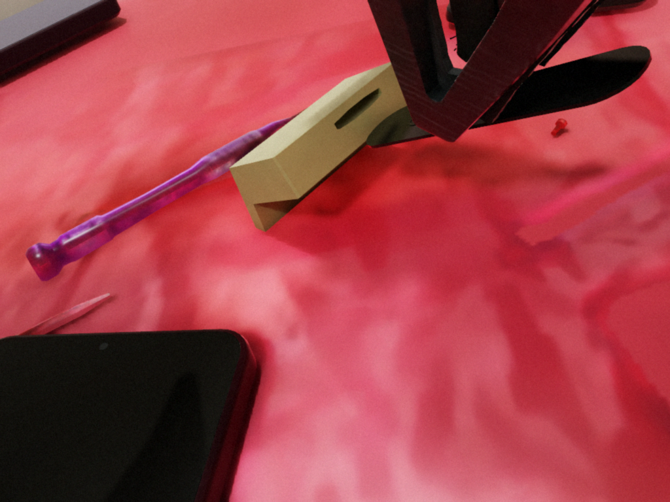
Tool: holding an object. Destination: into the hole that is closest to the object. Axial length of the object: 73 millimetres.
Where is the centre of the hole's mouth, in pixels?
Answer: (359, 108)
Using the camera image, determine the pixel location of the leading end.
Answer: (375, 130)
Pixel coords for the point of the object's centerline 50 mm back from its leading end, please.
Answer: (533, 93)
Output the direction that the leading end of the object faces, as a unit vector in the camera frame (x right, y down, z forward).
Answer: [-0.59, -0.01, 0.81]
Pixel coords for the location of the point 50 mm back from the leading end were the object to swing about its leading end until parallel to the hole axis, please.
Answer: (530, 92)
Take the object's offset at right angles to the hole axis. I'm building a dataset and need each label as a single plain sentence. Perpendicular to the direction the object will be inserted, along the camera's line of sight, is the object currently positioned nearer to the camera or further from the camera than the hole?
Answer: It is positioned further from the camera.
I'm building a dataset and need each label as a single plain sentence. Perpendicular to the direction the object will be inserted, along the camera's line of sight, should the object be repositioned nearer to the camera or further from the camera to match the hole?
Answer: It should be repositioned nearer to the camera.
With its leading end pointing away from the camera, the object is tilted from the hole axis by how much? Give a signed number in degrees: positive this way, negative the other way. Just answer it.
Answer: -1
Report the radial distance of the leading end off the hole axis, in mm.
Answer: 6.9 mm
